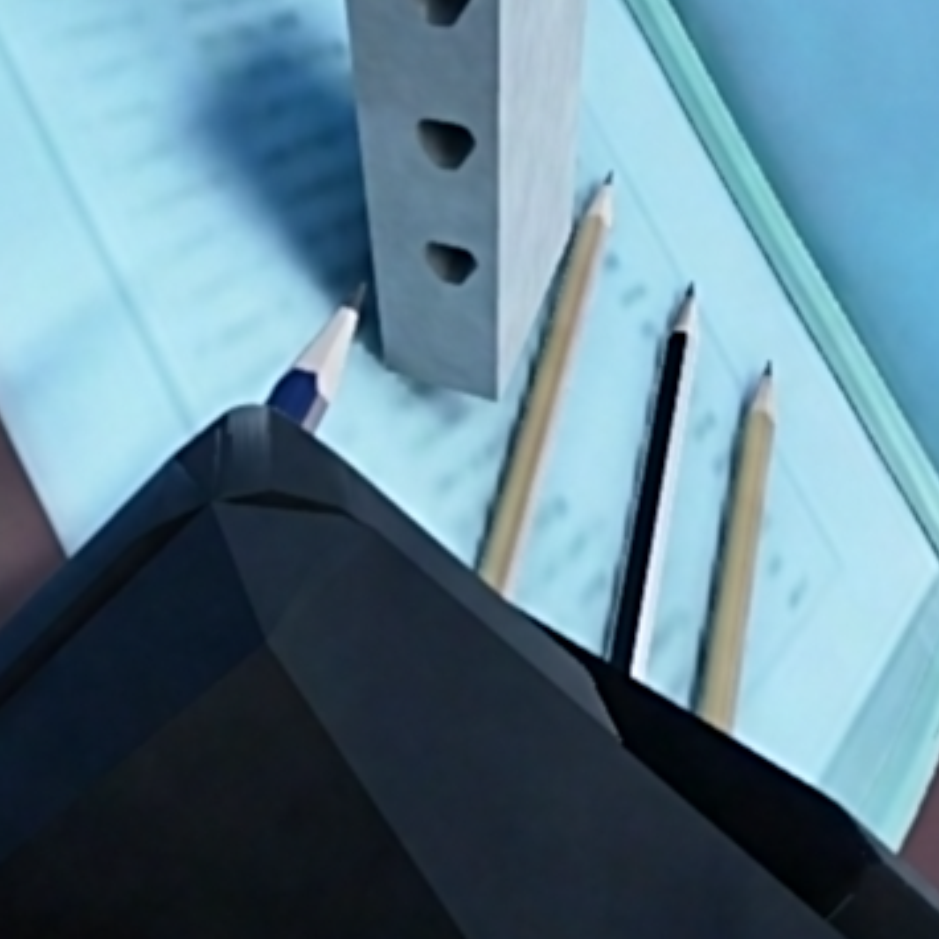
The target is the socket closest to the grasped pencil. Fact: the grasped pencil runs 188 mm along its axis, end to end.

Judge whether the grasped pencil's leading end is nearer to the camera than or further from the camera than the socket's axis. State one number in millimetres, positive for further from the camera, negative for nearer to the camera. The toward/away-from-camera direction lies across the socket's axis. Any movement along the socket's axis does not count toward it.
1.6

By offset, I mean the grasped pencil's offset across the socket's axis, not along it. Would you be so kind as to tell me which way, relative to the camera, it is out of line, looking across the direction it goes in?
Away from the camera

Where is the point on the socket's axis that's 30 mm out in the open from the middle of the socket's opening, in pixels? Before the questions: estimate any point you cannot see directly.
[363, 283]

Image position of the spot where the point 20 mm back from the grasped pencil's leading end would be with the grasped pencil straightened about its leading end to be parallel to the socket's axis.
[298, 398]

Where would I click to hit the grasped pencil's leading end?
[364, 283]

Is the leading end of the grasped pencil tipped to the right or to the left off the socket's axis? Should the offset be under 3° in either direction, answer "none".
none

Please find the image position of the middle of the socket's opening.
[444, 143]

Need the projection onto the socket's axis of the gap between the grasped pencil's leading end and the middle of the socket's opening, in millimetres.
28.7 mm

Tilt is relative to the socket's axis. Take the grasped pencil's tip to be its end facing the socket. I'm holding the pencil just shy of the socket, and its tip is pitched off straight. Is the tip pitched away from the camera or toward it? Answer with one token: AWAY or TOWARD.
AWAY

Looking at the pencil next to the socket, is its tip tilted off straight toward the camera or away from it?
Its tip is tilted off away from the camera.

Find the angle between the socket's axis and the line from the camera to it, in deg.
43.4°

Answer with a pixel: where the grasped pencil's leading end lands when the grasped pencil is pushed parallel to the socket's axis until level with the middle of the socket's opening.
[441, 150]

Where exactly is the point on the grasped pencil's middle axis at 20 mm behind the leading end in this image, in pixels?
[303, 395]
